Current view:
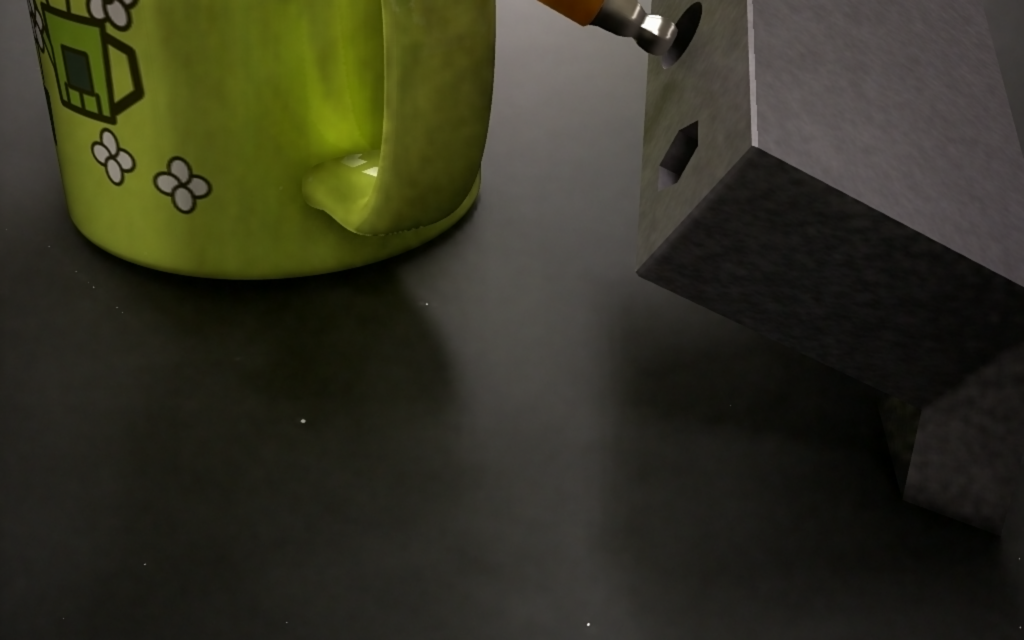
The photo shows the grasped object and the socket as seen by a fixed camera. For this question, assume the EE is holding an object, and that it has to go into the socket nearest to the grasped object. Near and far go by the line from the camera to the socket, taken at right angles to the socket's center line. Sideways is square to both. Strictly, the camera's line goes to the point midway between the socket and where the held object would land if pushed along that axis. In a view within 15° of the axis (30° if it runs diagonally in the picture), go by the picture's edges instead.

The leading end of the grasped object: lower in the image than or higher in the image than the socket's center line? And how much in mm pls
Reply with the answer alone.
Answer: 1.6 mm lower

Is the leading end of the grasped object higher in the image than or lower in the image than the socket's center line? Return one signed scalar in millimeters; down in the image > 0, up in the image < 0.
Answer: +1.6

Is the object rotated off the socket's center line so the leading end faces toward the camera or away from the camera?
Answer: toward

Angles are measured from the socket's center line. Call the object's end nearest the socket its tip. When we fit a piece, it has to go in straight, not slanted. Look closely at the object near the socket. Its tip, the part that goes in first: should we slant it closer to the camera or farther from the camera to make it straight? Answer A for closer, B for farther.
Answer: B

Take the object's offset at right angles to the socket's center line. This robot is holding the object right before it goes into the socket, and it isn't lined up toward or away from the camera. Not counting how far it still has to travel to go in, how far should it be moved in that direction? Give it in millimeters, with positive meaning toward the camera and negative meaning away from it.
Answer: -5.0 mm

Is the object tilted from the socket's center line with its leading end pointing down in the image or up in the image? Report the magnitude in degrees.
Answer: 1° down

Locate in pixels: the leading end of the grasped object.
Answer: (670, 42)

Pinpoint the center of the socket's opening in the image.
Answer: (681, 35)

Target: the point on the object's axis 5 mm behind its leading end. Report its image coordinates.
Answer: (638, 24)

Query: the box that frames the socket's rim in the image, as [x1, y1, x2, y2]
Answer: [661, 1, 702, 68]

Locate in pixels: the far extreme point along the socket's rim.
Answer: (671, 30)

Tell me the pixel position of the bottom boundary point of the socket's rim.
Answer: (663, 68)

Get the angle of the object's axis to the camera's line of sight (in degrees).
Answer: 78

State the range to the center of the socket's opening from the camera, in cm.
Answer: 17.5 cm

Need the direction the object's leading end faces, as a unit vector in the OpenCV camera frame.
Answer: [0.87, 0.44, 0.20]

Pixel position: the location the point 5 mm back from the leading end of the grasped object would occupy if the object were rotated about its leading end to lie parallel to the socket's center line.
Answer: (638, 25)

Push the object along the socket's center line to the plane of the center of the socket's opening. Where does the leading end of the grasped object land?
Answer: (685, 51)

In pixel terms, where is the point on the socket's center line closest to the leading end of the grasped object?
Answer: (666, 27)
